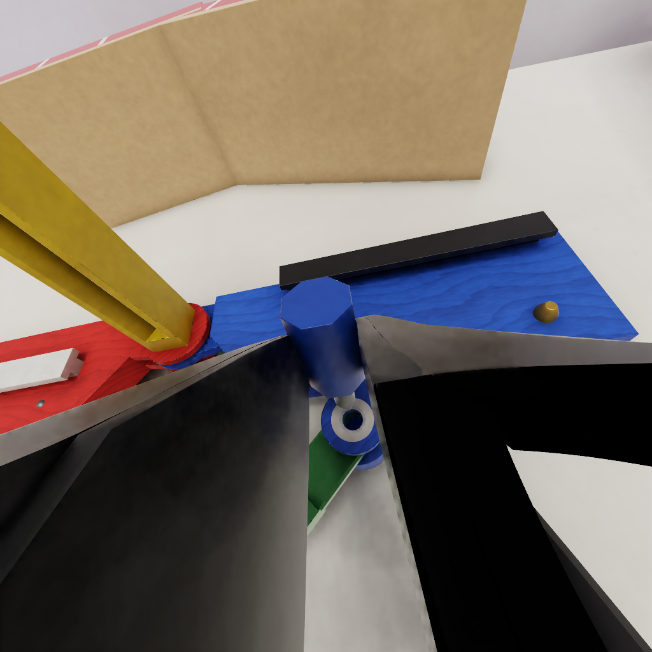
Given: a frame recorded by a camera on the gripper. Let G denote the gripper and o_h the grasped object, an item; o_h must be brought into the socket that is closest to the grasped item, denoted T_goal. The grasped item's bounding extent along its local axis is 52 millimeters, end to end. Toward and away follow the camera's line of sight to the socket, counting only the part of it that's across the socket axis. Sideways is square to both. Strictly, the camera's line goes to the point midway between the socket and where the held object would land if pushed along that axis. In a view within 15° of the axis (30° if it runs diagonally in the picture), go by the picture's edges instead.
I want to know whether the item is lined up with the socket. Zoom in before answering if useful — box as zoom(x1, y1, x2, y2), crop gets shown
zoom(300, 360, 400, 460)
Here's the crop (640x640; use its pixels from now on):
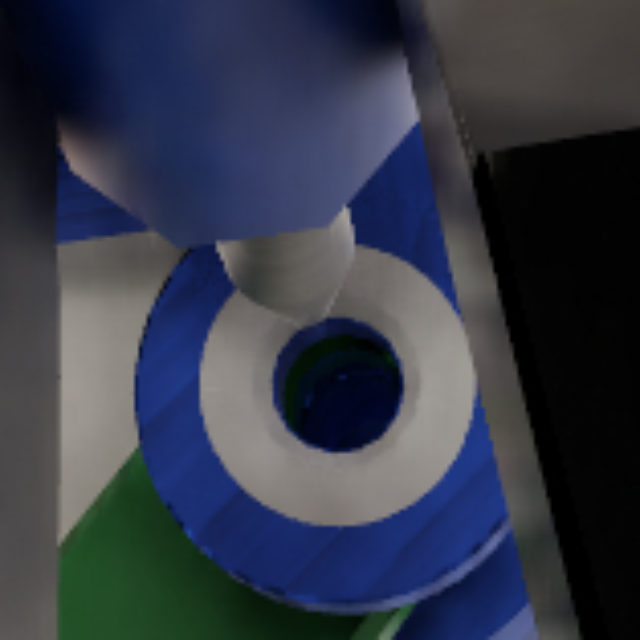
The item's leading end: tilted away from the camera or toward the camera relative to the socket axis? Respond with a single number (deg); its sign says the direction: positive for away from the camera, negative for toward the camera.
-9
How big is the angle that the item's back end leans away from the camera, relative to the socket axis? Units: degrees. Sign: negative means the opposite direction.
9
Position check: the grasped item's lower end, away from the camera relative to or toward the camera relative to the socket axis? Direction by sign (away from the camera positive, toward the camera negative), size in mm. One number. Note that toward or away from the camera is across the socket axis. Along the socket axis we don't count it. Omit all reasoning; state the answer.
2
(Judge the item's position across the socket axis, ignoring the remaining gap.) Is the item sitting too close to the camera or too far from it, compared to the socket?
Too far
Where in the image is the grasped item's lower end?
[306, 307]
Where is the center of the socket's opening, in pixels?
[335, 379]
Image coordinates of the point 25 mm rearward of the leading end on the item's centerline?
[230, 58]
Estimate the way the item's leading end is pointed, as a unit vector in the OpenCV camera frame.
[0.19, 0.66, 0.72]
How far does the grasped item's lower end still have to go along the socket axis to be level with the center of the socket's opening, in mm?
7 mm
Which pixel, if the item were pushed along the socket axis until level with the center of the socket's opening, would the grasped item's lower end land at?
[323, 340]
